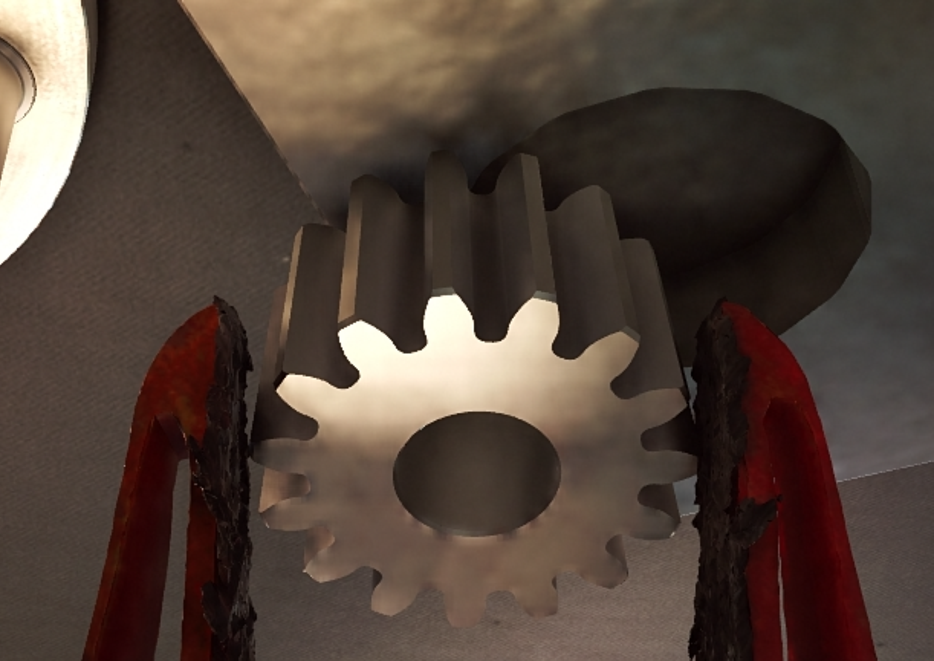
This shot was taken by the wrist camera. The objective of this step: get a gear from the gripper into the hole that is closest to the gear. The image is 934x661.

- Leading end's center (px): (470, 319)
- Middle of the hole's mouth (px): (660, 247)
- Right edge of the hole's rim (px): (873, 222)
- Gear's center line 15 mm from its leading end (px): (474, 406)
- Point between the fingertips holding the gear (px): (477, 323)
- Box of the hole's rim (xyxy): [450, 87, 871, 372]
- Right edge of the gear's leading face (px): (664, 294)
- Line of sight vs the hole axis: 49°
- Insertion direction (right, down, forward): [-0.07, -0.79, 0.61]
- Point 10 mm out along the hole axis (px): (672, 318)
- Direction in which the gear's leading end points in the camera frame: [-0.05, -0.59, 0.81]
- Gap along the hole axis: 6.1 mm
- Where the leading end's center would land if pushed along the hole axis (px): (468, 276)
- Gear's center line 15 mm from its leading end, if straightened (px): (477, 434)

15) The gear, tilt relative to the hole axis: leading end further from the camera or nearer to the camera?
Further

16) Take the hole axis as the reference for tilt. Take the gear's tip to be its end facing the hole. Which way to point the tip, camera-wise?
Toward the camera.

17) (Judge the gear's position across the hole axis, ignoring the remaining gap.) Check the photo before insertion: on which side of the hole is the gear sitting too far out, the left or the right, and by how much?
The left, 21.5 mm

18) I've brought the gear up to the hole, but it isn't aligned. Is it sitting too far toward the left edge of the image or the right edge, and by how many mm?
The left edge, 21.5 mm

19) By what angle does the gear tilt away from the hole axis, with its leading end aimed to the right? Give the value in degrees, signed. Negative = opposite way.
-1
